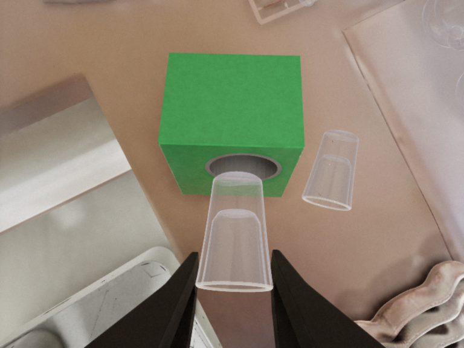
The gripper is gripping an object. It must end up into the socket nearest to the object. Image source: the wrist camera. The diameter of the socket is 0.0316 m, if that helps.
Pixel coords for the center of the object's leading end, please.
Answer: (237, 180)
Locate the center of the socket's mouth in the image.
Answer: (243, 169)
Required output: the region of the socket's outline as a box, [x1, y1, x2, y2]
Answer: [209, 155, 277, 180]
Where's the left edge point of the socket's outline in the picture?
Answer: (209, 168)
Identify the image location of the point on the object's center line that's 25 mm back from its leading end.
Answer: (236, 230)
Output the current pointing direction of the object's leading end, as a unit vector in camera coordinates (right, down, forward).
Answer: [0.04, -0.91, 0.41]
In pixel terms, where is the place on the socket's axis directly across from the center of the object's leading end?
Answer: (243, 172)
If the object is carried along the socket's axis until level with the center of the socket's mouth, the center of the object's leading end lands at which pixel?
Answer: (237, 177)
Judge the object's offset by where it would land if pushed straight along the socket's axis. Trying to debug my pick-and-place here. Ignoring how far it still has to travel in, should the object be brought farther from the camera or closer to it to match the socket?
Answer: Closer
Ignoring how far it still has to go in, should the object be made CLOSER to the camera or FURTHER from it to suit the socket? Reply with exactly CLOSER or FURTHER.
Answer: CLOSER
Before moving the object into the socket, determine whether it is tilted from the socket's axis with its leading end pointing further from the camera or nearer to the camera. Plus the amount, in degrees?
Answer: 3 degrees further
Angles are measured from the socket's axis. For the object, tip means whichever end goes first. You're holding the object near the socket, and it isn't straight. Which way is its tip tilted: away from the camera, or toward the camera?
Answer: away
